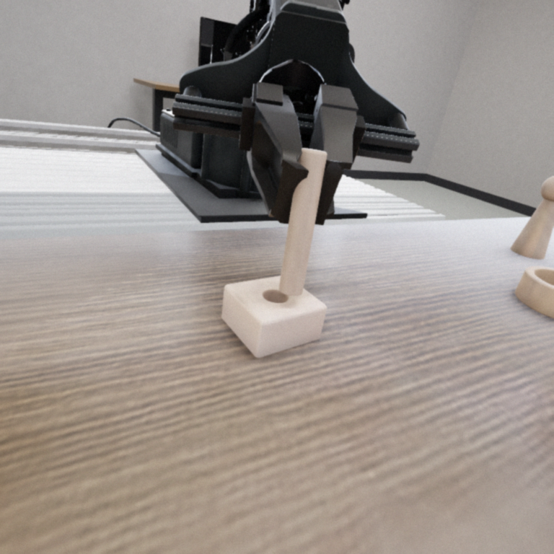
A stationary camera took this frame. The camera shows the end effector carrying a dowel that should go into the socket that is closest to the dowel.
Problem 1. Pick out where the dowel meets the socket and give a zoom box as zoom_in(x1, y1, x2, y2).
zoom_in(220, 220, 360, 360)
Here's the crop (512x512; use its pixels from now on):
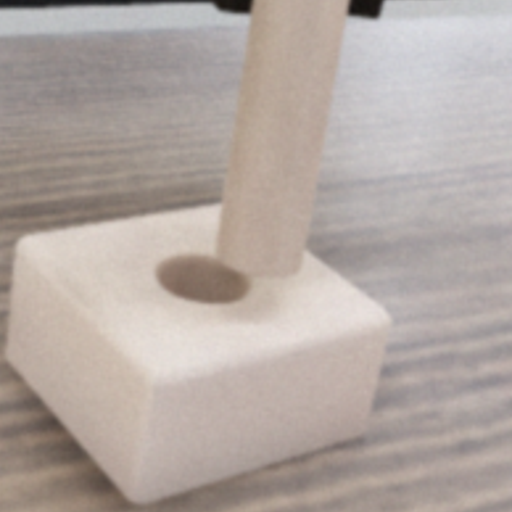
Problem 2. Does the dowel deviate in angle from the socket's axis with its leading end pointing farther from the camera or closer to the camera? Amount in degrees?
Closer, 5°
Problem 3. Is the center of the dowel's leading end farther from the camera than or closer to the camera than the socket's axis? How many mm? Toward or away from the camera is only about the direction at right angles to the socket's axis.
Closer, 3 mm
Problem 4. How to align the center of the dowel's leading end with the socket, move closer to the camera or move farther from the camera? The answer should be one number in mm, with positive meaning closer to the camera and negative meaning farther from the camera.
-3
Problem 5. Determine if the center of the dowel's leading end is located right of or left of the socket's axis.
Right
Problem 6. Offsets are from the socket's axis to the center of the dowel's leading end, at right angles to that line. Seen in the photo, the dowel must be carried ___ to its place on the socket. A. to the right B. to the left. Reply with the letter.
B
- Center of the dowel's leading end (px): (258, 259)
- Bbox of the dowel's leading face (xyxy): [214, 241, 301, 278]
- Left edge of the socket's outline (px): (156, 267)
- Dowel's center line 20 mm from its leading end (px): (291, 69)
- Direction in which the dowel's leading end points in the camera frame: [-0.15, 0.92, 0.36]
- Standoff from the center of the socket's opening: 5 mm
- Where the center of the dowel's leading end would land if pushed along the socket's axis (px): (250, 299)
